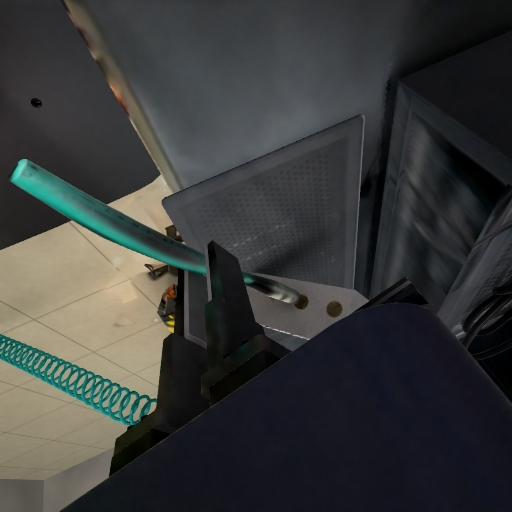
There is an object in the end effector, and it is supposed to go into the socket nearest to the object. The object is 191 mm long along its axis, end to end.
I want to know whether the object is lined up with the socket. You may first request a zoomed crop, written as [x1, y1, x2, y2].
[240, 250, 340, 350]
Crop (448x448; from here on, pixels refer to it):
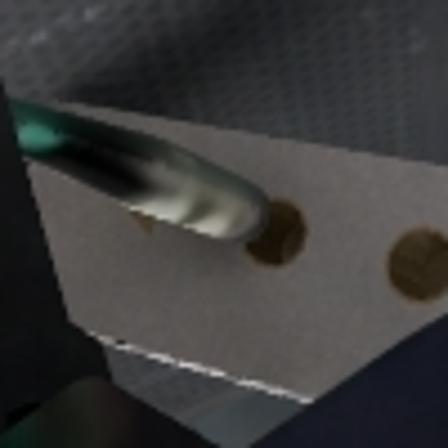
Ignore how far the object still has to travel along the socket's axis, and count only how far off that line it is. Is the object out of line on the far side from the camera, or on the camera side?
On the camera side, 4 mm.
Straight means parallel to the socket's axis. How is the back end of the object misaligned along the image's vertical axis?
Tilted down
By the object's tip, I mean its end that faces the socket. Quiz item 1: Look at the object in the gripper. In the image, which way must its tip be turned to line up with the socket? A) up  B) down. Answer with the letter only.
B
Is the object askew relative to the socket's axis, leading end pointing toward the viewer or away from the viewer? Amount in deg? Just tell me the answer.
1° away
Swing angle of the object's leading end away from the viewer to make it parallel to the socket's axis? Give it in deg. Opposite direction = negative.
-1
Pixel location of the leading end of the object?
[241, 212]
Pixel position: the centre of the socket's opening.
[274, 232]
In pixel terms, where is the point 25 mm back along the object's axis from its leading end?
[165, 179]
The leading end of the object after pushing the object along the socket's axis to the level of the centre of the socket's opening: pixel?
[292, 238]
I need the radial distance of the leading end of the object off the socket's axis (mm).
4
